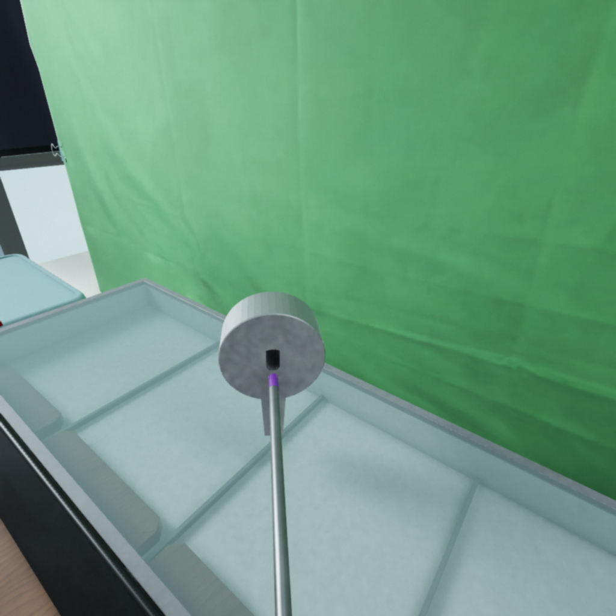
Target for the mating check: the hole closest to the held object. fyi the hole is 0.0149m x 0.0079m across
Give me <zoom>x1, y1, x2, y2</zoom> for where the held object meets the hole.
<zoom>200, 330, 350, 480</zoom>
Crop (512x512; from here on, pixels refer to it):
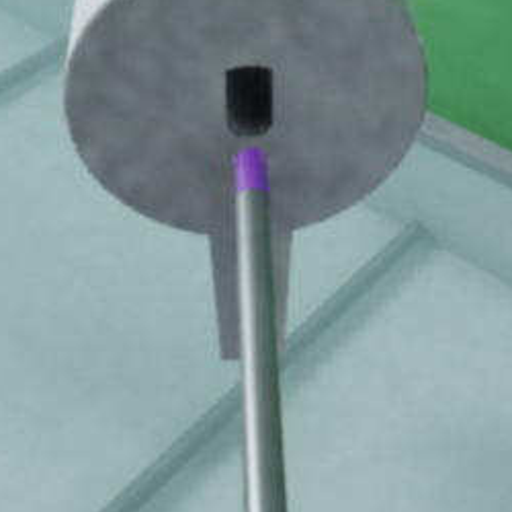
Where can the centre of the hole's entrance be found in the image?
[249, 102]
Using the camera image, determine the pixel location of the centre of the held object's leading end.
[252, 173]
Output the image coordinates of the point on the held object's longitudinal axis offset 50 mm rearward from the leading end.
[263, 426]
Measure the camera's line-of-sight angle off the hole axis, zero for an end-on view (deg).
37°
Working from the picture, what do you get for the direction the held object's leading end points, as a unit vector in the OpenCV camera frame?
[-0.11, -0.49, 0.86]
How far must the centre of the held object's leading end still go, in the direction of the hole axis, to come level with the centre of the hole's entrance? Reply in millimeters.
12 mm
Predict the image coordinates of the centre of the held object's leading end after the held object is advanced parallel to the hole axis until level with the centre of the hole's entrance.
[249, 127]
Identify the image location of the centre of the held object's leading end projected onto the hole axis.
[252, 147]
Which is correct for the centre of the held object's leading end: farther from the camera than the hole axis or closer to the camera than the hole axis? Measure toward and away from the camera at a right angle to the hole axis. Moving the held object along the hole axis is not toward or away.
Farther
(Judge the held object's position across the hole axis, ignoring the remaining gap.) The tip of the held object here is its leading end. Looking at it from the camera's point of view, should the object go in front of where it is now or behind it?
front
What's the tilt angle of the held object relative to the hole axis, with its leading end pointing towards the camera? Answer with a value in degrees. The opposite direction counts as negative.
0
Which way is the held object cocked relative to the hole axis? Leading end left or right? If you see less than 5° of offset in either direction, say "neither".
neither
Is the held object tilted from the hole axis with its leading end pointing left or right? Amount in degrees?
Right, 1°
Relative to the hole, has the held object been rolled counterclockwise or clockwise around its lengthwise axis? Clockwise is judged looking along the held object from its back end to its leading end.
Counterclockwise
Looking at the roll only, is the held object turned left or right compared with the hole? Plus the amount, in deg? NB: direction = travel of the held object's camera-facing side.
Left, 5°
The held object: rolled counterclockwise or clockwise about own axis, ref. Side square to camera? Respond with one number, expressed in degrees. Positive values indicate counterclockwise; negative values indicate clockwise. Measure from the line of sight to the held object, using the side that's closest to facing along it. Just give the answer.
4
